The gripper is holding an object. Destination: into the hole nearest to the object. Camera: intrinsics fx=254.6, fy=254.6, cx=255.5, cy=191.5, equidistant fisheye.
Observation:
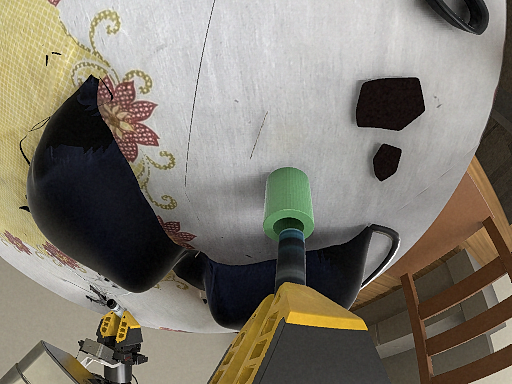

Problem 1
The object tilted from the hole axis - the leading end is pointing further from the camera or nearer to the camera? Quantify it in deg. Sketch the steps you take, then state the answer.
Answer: Leading end at (291,236)
20 mm back along its center line: (291,265)
If it were straight, that would be at (292,264)
The difference has a component of 0.2 px further from the camera
At about 0.97 px/mm, that's 0.2 / 0.97 = 0.2 mm
Its back end leans asin(0.2 / 20) = 1° that way, so its leading end points nearer to the camera
Answer: 1° nearer
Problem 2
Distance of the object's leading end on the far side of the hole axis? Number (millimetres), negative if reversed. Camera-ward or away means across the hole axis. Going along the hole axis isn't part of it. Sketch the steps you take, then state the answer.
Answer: Leading end at (291,236), hole at (288,227)
Gap along the axis ≈ 2.2 mm
Pushed straight in, it lands at (291,233)
Its miss has a component of 5.4 px further from the camera
Scale that way ≈ 1.08 px/mm
Offset = 5.4 / 1.08 = 5.0 mm
Answer: 5.0
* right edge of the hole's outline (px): (304,227)
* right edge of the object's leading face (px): (304,236)
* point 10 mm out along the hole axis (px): (288,241)
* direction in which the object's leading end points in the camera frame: [0.10, -0.67, 0.73]
